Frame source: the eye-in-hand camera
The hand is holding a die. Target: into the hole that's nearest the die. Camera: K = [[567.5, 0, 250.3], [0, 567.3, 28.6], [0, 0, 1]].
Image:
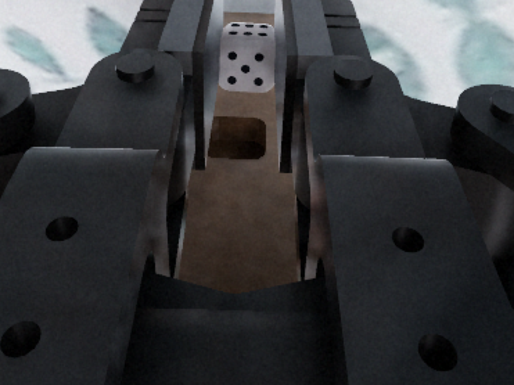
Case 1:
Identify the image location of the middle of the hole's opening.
(234, 136)
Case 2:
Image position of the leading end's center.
(247, 83)
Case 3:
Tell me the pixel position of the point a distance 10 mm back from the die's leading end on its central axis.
(248, 39)
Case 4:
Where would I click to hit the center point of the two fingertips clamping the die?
(248, 23)
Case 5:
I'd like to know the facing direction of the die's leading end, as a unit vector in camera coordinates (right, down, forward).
[-0.03, 0.93, 0.36]
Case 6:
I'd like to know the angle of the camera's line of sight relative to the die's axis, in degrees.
64
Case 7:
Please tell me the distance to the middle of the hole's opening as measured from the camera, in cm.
13.0 cm
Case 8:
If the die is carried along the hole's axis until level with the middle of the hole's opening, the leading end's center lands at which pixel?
(245, 136)
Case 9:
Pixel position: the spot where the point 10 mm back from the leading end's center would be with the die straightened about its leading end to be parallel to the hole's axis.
(248, 42)
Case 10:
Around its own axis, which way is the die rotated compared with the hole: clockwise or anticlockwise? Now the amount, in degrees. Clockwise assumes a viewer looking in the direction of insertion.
3 degrees clockwise
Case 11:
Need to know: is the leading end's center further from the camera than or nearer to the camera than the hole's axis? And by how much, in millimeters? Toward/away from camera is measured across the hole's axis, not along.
0.1 mm further
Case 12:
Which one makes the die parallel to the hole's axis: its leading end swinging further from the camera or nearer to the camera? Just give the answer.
Further
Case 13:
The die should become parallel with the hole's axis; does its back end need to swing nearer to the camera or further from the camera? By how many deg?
9 degrees nearer
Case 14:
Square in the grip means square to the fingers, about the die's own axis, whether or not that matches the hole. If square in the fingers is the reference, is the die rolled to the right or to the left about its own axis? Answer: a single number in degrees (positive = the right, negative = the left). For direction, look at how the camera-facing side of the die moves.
-4
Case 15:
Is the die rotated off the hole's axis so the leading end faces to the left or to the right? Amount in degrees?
0 degrees
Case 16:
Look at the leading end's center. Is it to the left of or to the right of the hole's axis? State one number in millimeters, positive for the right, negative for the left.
+2.5
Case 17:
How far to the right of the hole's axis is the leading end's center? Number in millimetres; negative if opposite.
+2.5
